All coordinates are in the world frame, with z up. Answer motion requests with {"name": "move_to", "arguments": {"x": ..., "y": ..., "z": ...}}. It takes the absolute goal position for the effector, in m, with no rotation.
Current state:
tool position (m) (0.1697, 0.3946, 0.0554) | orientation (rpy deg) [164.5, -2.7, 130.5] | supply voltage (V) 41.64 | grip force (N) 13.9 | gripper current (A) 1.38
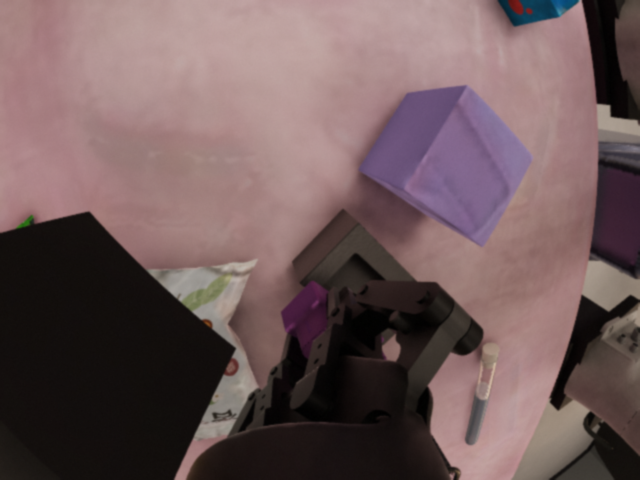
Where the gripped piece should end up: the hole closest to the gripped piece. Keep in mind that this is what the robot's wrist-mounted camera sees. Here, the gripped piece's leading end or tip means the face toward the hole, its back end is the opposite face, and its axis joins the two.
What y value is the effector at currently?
0.3946

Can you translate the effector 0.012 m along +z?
{"name": "move_to", "arguments": {"x": 0.1697, "y": 0.3946, "z": 0.0674}}
